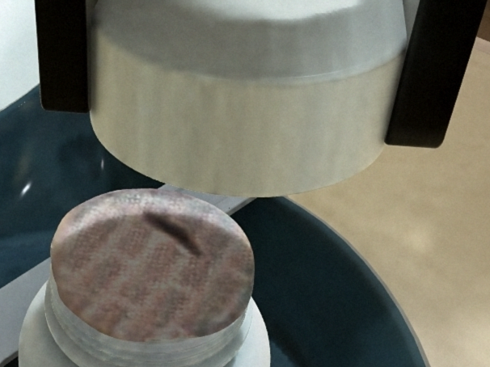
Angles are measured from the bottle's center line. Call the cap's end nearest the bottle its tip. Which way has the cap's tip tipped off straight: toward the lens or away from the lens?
Toward the lens, by 9°.
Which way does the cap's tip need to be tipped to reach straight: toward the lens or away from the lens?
Away from the lens, by 9°.
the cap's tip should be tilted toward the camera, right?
no
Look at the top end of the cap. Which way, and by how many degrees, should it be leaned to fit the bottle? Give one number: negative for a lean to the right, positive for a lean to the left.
-2°
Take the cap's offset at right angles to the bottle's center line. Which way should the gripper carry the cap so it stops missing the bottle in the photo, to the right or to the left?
It should carry it to the left.
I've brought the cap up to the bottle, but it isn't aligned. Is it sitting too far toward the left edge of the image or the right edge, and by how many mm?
The right edge, 10.6 mm
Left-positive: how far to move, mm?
10.6 mm
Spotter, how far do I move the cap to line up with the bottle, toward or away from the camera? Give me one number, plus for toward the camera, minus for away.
+4.7 mm
